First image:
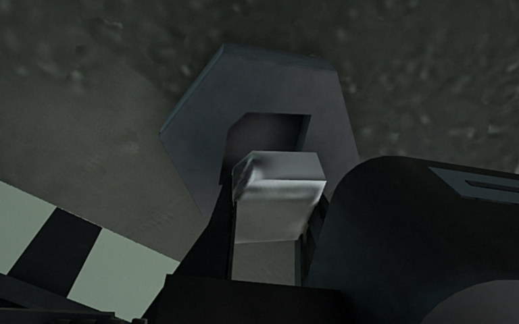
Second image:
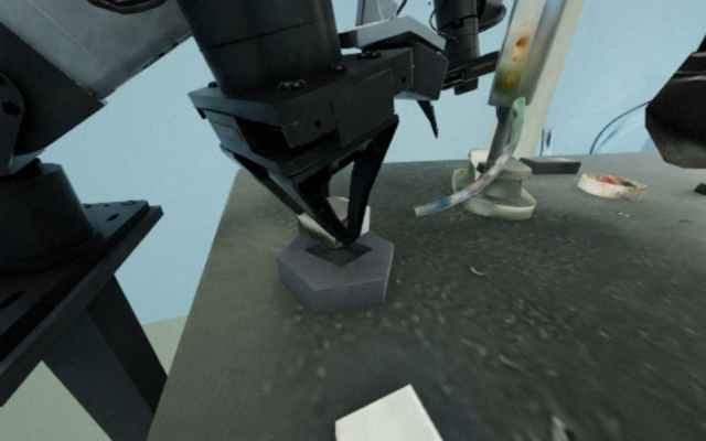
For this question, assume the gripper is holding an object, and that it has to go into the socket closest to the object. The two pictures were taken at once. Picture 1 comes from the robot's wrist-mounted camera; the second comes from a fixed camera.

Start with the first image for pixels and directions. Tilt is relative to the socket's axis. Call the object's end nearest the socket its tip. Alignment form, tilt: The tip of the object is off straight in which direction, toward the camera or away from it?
The tip is off straight by 3° toward the camera.

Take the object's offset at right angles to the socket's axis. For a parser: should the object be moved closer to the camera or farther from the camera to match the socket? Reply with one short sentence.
It should be moved closer to the camera.

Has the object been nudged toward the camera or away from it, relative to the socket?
Away from it
